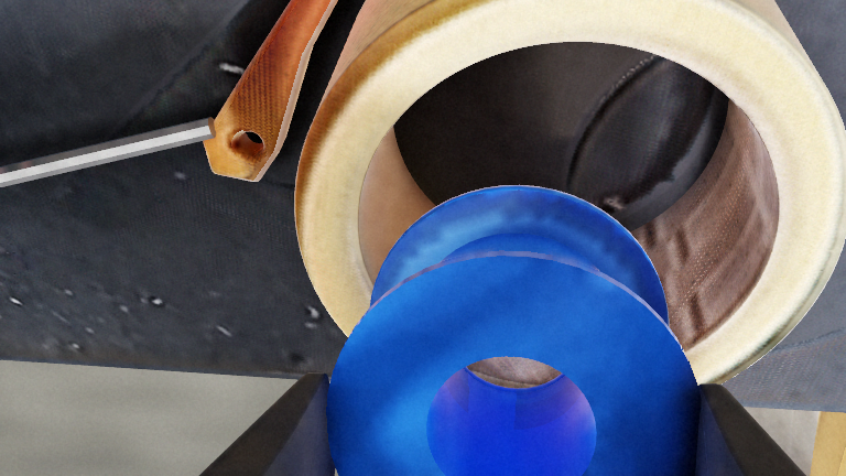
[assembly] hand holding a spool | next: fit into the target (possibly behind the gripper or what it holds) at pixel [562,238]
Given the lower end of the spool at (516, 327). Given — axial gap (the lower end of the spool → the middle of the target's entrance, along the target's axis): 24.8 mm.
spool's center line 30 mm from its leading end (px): (512, 417)
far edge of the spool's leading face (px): (519, 456)
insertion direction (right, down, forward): [0.10, -0.58, 0.81]
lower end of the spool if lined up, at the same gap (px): (567, 324)
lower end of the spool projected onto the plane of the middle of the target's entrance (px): (518, 241)

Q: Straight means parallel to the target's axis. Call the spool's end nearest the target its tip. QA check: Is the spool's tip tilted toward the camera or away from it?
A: The tip is tilted 17° away from the camera.

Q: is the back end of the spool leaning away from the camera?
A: no

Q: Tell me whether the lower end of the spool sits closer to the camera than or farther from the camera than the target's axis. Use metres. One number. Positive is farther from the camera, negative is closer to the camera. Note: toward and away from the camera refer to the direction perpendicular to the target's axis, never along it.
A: 0.0006
